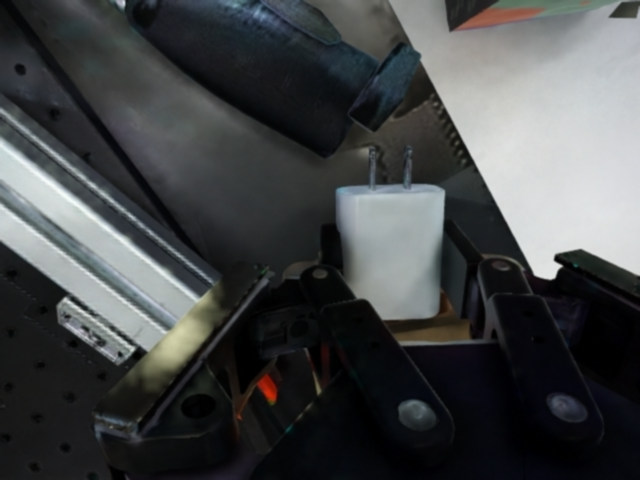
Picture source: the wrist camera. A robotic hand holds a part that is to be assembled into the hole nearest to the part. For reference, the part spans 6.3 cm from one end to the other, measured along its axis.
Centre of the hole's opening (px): (402, 306)
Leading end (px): (387, 307)
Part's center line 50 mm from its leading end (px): (388, 181)
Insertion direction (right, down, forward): [0.17, 0.95, 0.25]
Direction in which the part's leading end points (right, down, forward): [0.03, 0.97, 0.26]
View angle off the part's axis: 66°
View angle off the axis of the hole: 65°
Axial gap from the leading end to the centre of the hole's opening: 4.7 mm
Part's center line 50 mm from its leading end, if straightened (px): (370, 183)
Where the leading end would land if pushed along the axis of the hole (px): (389, 318)
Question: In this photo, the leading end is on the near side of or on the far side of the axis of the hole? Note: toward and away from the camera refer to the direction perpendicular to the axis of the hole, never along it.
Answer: Near side
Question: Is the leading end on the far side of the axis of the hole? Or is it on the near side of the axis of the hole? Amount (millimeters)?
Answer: Near side, 9.9 mm
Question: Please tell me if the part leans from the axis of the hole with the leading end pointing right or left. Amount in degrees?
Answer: Left, 8°
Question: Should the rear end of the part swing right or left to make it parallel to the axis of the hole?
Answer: Left
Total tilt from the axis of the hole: 8°
